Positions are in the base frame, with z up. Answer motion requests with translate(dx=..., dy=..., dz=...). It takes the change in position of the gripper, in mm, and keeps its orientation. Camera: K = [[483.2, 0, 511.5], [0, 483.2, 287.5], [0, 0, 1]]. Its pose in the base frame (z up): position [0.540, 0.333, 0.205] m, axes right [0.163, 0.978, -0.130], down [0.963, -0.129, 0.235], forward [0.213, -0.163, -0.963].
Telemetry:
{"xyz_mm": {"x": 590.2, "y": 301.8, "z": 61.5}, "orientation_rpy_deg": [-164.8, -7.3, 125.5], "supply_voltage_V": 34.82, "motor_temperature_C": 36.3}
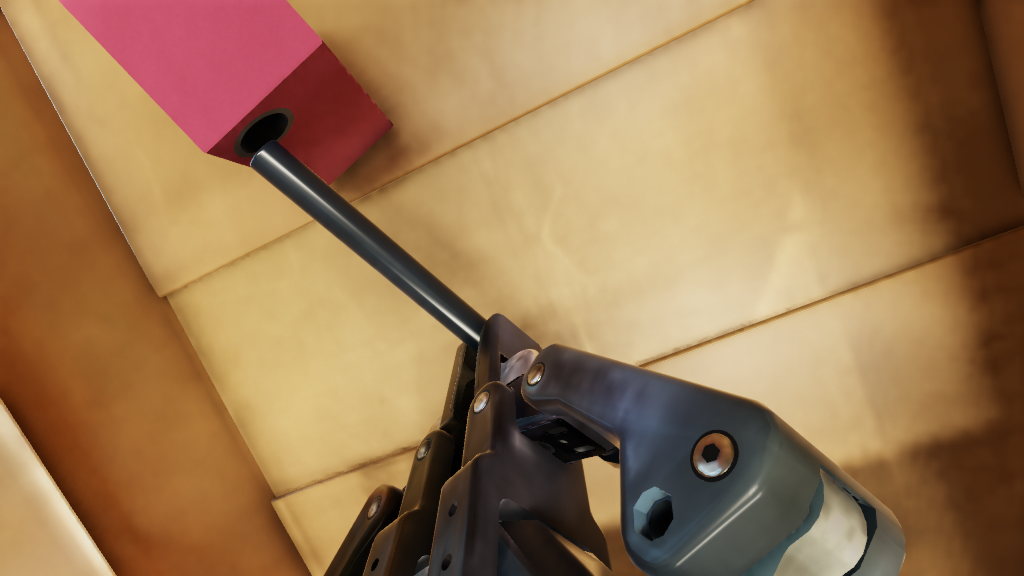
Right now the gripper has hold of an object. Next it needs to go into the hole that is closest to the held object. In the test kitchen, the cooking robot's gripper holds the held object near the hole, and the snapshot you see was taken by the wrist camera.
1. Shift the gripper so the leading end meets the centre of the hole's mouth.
translate(dx=-4.8, dy=2.3, dz=0.3)
